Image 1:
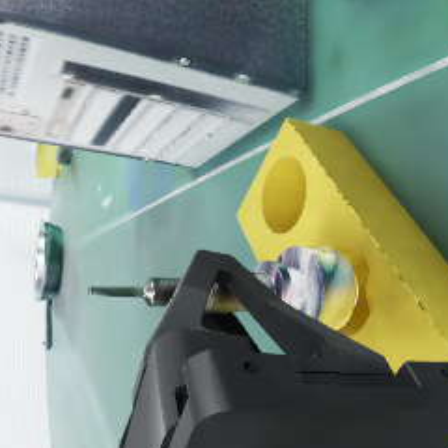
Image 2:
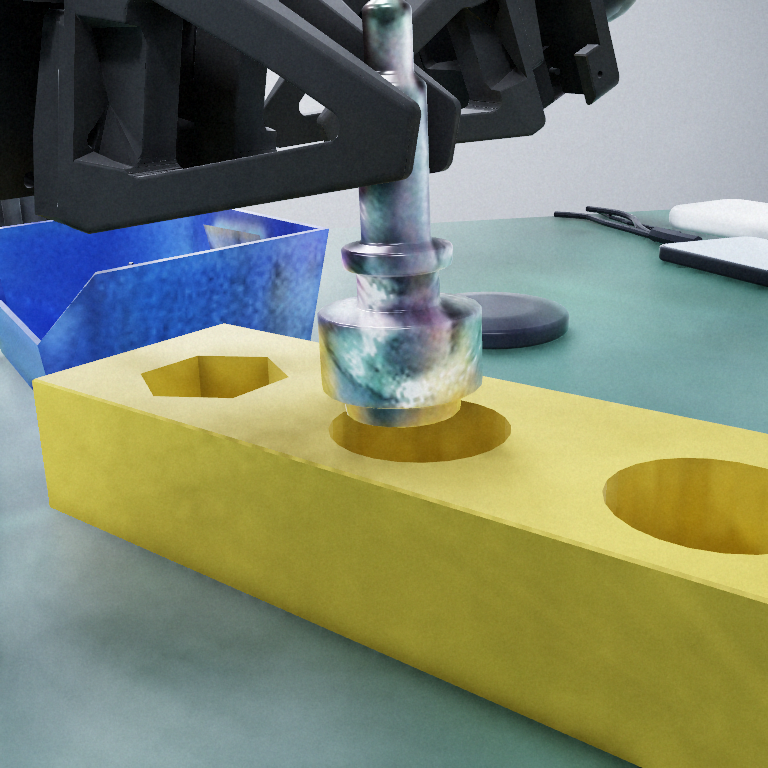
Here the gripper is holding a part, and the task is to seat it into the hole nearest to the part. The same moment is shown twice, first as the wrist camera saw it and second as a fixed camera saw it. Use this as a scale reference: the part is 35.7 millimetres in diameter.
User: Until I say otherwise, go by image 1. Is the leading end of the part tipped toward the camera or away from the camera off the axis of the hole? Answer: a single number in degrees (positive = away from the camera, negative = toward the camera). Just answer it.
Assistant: 1.3
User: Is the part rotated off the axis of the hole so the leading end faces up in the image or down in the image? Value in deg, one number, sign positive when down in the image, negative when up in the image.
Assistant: -1.5
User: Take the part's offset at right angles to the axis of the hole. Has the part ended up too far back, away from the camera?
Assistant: No
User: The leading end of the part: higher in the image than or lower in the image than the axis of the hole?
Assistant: higher
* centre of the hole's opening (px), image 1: [340, 291]
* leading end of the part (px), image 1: [337, 289]
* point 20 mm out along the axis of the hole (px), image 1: [304, 291]
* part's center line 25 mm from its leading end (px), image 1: [291, 290]
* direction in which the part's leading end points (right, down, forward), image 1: [0.72, 0.09, 0.69]
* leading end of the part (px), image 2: [403, 408]
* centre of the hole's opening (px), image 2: [419, 426]
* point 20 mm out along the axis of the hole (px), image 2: [419, 342]
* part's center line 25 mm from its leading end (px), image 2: [398, 300]
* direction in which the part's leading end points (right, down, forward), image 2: [0.05, 0.95, 0.29]
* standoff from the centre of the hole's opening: 5.0 mm
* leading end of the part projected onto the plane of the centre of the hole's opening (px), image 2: [403, 429]
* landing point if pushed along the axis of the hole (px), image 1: [346, 289]
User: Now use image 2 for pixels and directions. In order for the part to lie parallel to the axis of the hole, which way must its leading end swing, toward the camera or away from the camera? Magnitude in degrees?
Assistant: 1.2° away
